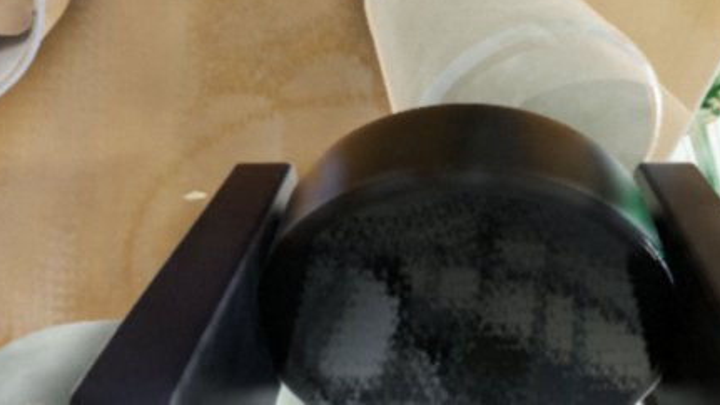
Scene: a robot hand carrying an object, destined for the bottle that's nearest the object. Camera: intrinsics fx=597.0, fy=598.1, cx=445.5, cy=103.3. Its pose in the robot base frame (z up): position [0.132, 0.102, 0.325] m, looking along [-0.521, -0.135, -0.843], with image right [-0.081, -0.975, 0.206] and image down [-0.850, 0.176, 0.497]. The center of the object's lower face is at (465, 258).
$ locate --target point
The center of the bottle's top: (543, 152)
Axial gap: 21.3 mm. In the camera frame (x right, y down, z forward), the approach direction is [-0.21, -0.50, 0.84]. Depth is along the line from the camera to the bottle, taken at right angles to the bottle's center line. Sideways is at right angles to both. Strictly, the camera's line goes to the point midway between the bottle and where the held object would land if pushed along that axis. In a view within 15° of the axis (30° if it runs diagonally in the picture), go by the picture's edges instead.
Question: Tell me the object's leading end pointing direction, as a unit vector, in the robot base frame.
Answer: [-0.01, -0.23, -0.97]
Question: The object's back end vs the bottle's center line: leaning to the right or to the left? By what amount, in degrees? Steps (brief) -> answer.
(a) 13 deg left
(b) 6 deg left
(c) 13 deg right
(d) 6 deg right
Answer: Leading end at (465, 258)
10 mm back along its center line: (465, 326)
If it were straight, that would be at (486, 324)
The difference has a component of 20.1 px to the left
At about 9.15 px/mm, that's 20.1 / 9.15 = 2.2 mm
Its back end leans asin(2.2 / 10) = 13° that way, so its leading end points to the right
Answer: a
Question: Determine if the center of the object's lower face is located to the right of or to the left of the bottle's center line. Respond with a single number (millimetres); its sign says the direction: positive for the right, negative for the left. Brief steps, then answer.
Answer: Leading end at (465, 258), bottle at (543, 152)
Gap along the axis ≈ 21.3 mm
Pushed straight on, it lands at (432, 159)
Its miss has a component of 103.0 px to the left
Scale that way ≈ 6.4 px/mm
Offset = 103.0 / 6.4 = 16.1 mm
Answer: -16.1
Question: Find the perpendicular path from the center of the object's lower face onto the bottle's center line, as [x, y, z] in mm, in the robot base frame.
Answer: [-2.9, -17.8, 0.0]
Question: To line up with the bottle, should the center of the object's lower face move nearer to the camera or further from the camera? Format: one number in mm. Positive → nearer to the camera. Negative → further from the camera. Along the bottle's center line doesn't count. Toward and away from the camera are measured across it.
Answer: -8.2
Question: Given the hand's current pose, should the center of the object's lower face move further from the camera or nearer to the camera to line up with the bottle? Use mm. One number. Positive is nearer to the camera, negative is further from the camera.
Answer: -8.2
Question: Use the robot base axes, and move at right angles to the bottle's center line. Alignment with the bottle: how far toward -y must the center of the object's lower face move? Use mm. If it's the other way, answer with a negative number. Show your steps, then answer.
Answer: Move to the right ≈ 16.1 mm, along [0.30, -0.95, 0.00]
Move further from the camera ≈ 8.2 mm, along [-0.95, -0.30, 0.00]
y: 16.1 × -0.95 + 8.2 × -0.3 = -17.8 mm
Answer: 17.8
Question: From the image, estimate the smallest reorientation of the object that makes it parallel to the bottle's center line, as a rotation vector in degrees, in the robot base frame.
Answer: [14, -1, 0]
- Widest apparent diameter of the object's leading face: 370 px
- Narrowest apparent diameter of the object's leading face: 270 px
